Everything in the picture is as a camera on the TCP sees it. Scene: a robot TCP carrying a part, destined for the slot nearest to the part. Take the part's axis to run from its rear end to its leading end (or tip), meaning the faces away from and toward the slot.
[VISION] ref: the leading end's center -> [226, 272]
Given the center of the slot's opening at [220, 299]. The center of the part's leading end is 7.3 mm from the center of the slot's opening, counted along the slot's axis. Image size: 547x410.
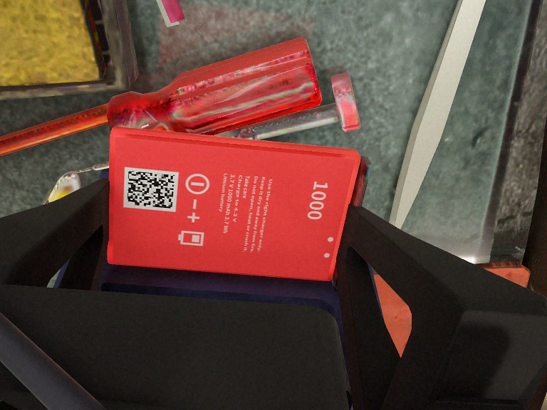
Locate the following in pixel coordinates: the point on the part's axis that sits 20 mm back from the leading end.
[233, 215]
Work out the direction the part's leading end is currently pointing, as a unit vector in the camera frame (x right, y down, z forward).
[-0.14, 0.87, 0.47]
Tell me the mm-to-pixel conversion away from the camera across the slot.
2.3
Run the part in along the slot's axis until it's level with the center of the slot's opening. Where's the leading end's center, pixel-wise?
[223, 290]
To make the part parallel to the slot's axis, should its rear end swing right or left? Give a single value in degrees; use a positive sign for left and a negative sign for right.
-1
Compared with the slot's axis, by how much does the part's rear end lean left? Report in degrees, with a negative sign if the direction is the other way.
1
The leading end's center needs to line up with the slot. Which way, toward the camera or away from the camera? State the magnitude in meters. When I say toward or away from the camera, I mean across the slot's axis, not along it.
toward, 0.0041 m
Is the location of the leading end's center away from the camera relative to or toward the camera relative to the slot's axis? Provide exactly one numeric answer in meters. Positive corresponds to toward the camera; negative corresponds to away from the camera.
-0.0041
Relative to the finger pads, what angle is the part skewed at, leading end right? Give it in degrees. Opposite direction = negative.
0
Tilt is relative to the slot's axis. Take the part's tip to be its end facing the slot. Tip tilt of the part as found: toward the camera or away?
As found, the tip is tilted 6° toward the camera.
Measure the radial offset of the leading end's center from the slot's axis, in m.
0.0042 m
